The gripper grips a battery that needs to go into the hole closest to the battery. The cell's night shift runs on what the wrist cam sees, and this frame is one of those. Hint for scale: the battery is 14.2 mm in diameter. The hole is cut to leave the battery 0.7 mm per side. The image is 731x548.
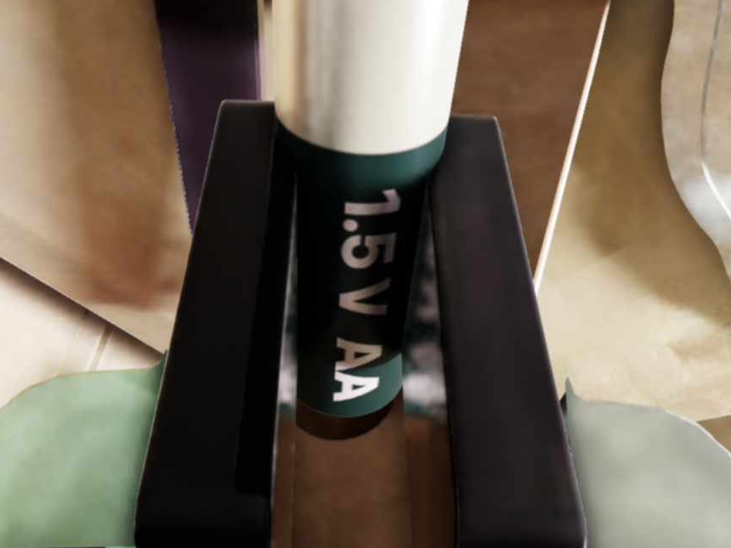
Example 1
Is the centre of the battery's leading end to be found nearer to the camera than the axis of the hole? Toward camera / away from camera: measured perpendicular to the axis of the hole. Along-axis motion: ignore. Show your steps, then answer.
Leading end at (343, 369), hole at (338, 384)
Gap along the axis ≈ 12.4 mm
Pushed straight in, it lands at (351, 419)
Its miss has a component of 36.8 px nearer to the camera
Scale that way ≈ 7.02 px/mm
Offset = 36.8 / 7.02 = 5.2 mm
Answer: Yes
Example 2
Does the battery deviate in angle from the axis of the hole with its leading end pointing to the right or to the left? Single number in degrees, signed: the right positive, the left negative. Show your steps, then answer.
Leading end at (343, 369)
30 mm back along its center line: (359, 147)
If it were straight, that would be at (310, 180)
The difference has a component of 55.6 px to the right
At about 12.01 px/mm, that's 55.6 / 12.01 = 4.6 mm
Its tail end leans asin(4.6 / 30) = 9° that way, so its leading end points to the left
Answer: -9
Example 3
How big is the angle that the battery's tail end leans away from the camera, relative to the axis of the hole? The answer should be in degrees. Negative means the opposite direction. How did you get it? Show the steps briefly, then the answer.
Leading end at (343, 369)
30 mm back along its center line: (359, 147)
If it were straight, that would be at (310, 180)
The difference has a component of 29.4 px further from the camera
At about 8.14 px/mm, that's 29.4 / 8.14 = 3.6 mm
Its tail end leans asin(3.6 / 30) = 7° that way, so its leading end points nearer to the camera
Answer: 7
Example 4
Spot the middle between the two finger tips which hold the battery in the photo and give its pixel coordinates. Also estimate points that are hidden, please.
(354, 182)
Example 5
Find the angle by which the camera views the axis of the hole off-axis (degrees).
29°
